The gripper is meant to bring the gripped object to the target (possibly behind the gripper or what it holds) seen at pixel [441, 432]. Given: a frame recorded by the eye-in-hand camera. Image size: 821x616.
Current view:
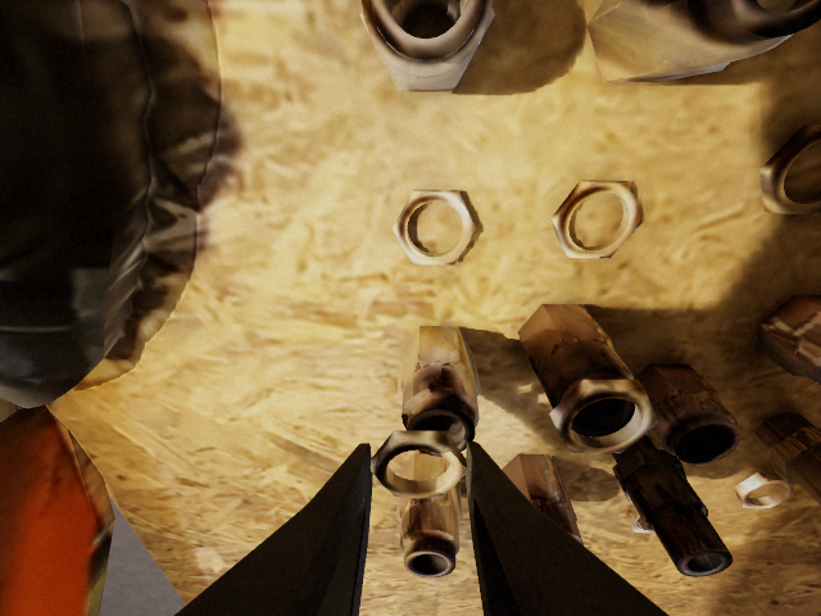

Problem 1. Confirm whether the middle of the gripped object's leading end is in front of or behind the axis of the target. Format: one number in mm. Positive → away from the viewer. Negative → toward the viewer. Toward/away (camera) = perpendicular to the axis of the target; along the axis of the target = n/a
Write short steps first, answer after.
Leading end at (418, 460), target at (441, 432)
Gap along the axis ≈ 6.8 mm
Pushed straight on, it lands at (419, 442)
Its miss has a component of 9.7 px away from the viewer
Scale that way ≈ 2.3 px/mm
Offset = 9.7 / 2.3 = 4.2 mm
=> +4.2

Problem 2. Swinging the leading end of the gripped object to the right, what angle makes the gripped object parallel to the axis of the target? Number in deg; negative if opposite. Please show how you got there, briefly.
Leading end at (418, 460)
10 mm back along its center line: (419, 492)
If it were straight, that would be at (418, 491)
The difference has a component of 1.1 px to the right
At about 3.65 px/mm, that's 1.1 / 3.65 = 0.3 mm
Its tail end leans asin(0.3 / 10) = 2° that way, so its leading end points to the left
=> +2

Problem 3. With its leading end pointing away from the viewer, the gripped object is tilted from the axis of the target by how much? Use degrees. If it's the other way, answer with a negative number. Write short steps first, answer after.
Leading end at (418, 460)
10 mm back along its center line: (419, 492)
If it were straight, that would be at (418, 491)
The difference has a component of 0.7 px away from the viewer
At about 2.37 px/mm, that's 0.7 / 2.37 = 0.3 mm
Its tail end leans asin(0.3 / 10) = 2° that way, so its leading end points toward the viewer
=> -2
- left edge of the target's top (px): (406, 432)
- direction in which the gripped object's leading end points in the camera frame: [0.01, -0.49, 0.87]
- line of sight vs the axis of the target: 47°
